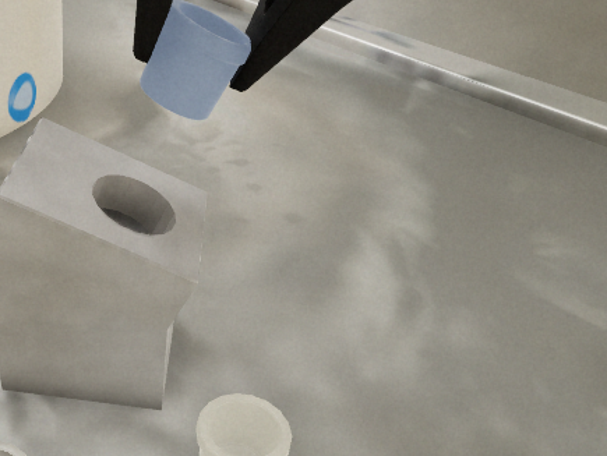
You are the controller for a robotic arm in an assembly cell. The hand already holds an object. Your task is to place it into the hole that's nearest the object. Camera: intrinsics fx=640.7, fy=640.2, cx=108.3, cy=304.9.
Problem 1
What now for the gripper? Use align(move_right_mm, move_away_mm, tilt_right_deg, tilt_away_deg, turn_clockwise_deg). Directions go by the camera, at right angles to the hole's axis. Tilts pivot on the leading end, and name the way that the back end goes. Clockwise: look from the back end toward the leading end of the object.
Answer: align(2.7, -9.0, -1, -5, 0)
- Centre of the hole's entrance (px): (134, 203)
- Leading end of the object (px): (173, 99)
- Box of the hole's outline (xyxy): [92, 174, 176, 235]
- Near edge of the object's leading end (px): (167, 111)
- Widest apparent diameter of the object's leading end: 78 px
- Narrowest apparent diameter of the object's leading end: 24 px
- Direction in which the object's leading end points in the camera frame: [-0.41, 0.71, 0.58]
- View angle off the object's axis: 73 degrees
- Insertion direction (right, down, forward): [-0.37, 0.66, 0.65]
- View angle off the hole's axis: 58 degrees
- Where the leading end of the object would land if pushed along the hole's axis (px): (133, 180)
